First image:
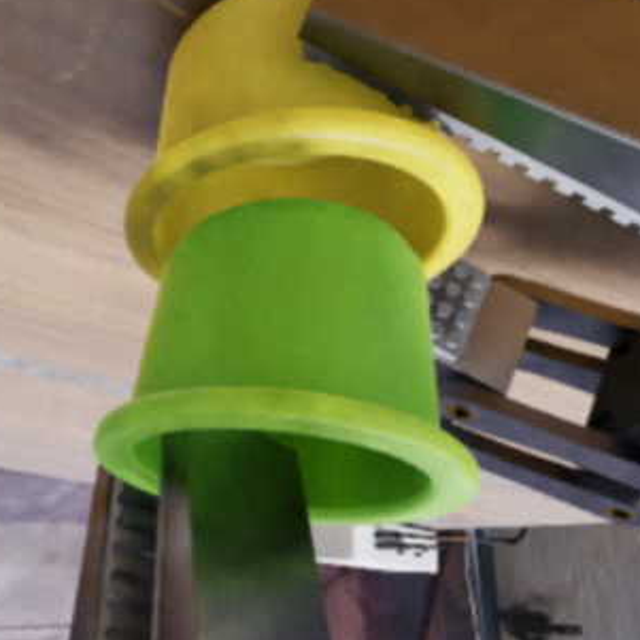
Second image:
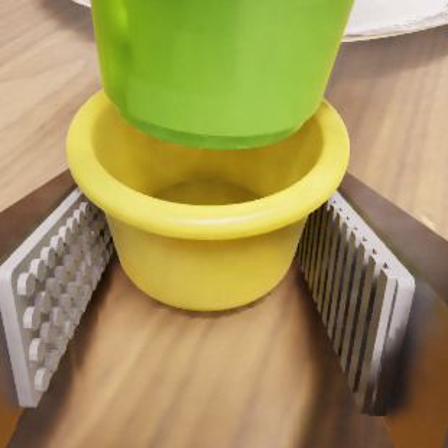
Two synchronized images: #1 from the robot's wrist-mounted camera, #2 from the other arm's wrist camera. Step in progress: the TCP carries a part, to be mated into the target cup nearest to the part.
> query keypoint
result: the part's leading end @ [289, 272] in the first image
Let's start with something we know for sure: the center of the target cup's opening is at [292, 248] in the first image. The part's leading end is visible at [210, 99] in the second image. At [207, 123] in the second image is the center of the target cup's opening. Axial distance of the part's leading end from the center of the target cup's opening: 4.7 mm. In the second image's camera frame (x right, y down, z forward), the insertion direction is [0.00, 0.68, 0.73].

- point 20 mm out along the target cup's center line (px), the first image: [292, 364]
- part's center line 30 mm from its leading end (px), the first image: [274, 453]
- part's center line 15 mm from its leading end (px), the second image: [218, 14]
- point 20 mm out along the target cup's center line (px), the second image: [209, 16]
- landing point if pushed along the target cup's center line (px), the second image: [209, 121]
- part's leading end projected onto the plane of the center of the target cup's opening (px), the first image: [289, 246]
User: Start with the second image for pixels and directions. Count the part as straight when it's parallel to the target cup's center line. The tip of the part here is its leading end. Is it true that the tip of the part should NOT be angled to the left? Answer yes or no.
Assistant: yes
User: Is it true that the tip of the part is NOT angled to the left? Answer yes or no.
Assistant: no
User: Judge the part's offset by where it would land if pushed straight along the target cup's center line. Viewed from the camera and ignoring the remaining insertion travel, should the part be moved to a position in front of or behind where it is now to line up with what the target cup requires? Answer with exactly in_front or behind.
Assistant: in_front
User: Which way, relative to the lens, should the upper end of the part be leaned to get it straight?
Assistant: Toward the lens
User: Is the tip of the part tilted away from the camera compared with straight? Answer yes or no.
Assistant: no
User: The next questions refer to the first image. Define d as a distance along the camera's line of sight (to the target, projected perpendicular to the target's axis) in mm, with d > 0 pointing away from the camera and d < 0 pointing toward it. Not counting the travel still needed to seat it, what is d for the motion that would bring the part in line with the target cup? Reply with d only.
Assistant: 0.6
